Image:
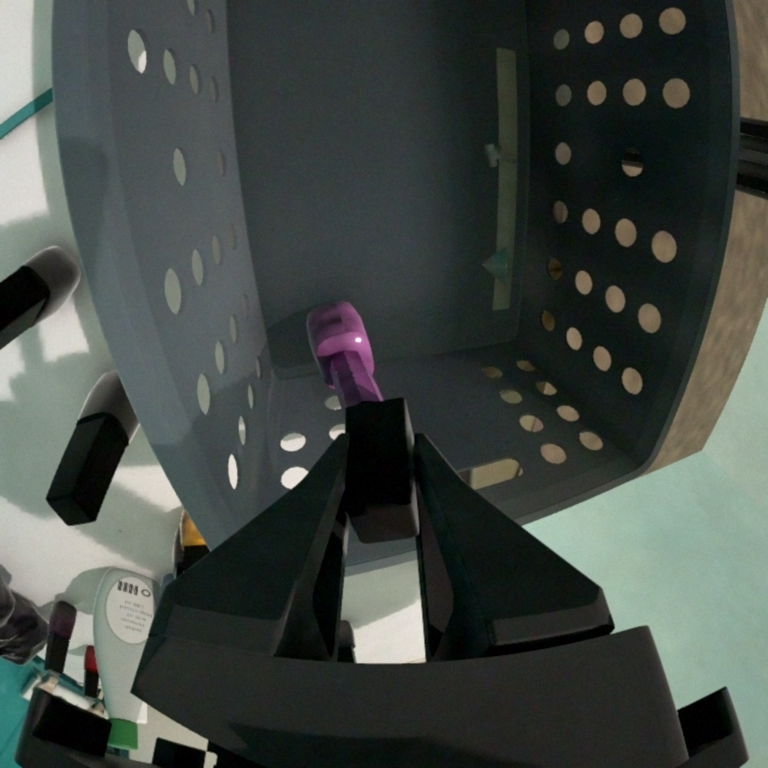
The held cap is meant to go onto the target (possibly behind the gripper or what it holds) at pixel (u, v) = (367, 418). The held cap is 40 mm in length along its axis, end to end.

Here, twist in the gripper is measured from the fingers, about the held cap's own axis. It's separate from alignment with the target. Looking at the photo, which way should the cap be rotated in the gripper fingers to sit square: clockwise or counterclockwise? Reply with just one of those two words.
clockwise

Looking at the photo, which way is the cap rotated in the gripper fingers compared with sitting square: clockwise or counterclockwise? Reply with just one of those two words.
counterclockwise

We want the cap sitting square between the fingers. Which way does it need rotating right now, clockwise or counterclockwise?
It needs rotating clockwise, by 12.1°.

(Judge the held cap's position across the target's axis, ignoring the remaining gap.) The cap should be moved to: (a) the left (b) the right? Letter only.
a

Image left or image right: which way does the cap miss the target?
Image right

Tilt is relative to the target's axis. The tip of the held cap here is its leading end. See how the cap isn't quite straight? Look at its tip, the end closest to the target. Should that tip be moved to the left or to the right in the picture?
Left

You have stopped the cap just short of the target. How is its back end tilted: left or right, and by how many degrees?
Left, 13.5°
